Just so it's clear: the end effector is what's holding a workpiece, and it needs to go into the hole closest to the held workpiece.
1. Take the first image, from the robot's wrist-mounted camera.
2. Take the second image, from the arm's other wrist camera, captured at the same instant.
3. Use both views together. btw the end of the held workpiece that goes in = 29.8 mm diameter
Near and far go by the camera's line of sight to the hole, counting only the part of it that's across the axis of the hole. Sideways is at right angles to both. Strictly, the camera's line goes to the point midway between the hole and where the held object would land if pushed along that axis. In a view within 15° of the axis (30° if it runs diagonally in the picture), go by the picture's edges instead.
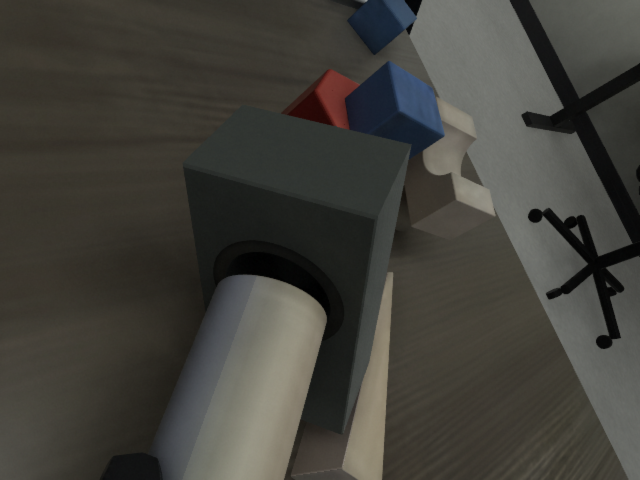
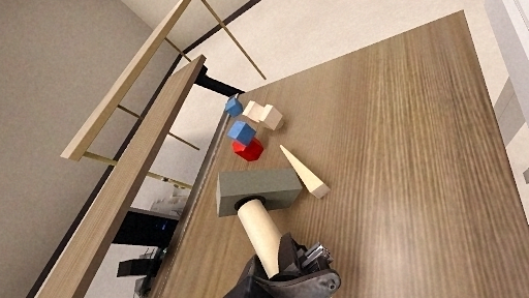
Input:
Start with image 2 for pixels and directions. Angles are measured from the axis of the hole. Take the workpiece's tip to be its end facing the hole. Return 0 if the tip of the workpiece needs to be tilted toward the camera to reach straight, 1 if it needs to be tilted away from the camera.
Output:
0
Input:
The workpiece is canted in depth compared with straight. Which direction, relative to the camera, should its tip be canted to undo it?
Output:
Toward the camera
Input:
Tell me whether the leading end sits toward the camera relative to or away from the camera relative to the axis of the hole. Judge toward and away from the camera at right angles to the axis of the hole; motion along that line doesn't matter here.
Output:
toward
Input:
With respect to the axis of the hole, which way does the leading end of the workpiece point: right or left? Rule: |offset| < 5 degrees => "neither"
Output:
left
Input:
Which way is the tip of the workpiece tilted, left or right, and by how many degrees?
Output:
Left, 16 degrees
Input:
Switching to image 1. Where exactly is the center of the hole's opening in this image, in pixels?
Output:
(276, 295)
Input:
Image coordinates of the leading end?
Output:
(272, 303)
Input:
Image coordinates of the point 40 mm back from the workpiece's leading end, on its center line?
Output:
(217, 463)
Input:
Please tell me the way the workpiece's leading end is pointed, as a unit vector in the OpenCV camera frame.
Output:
[0.25, -0.81, 0.53]
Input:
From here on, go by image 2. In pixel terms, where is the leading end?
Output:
(249, 207)
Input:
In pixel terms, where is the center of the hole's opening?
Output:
(250, 204)
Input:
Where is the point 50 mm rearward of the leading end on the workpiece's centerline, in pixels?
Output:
(272, 249)
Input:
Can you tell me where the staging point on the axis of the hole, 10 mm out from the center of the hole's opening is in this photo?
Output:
(252, 212)
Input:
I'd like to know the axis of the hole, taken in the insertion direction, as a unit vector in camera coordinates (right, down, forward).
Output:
[-0.25, -0.71, 0.66]
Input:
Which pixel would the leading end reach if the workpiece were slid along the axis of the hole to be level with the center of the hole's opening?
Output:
(248, 204)
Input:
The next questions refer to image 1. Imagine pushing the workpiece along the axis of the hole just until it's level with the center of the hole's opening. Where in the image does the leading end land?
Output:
(279, 290)
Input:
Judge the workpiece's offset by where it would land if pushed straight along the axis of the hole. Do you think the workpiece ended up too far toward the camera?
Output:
Yes
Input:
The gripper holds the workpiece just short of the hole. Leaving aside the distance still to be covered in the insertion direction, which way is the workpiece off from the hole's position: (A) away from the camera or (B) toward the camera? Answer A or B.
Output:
B
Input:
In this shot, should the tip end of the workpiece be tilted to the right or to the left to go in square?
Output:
It should be tilted to the right.
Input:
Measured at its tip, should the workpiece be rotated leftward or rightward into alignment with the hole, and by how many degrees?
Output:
Rightward, 11°
